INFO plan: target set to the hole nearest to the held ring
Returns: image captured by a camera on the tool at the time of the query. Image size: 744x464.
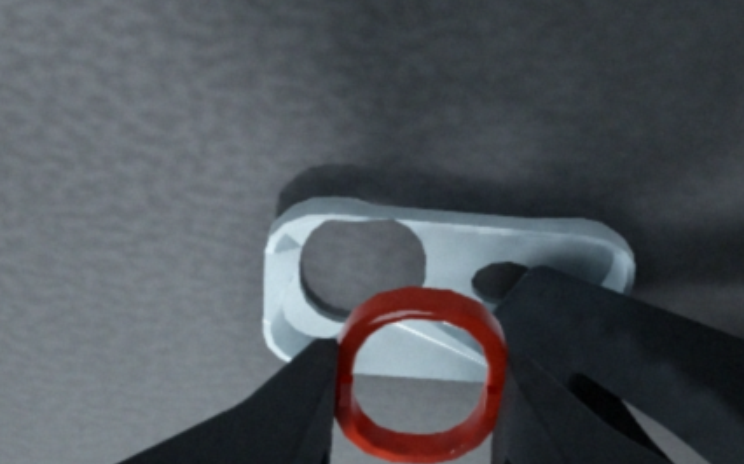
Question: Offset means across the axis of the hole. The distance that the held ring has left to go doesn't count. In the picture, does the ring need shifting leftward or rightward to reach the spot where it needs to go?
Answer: It needs shifting rightward.
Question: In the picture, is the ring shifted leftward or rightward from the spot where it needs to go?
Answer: It's shifted leftward.
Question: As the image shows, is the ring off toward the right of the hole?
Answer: No
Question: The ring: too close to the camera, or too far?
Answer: Too close
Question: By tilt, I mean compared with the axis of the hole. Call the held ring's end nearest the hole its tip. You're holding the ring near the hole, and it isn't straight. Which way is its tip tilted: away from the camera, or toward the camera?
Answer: away
